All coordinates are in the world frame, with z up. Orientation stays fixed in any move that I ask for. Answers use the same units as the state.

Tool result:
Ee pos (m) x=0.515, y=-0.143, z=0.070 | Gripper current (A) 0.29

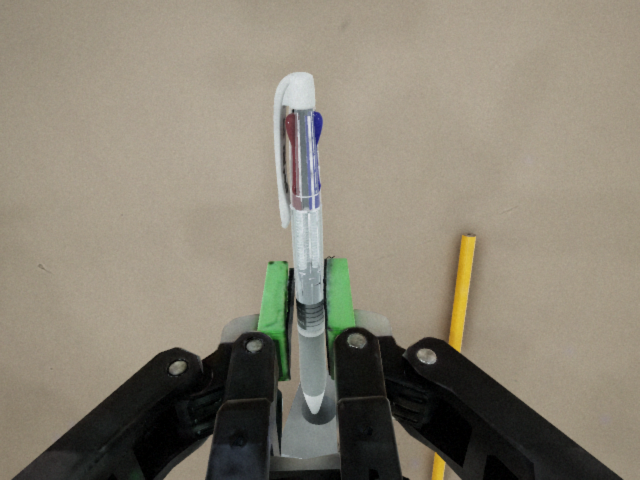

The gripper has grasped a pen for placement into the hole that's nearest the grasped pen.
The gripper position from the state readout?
x=0.515, y=-0.143, z=0.070
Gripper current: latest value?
0.29 A
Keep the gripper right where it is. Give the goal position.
x=0.515, y=-0.143, z=0.070
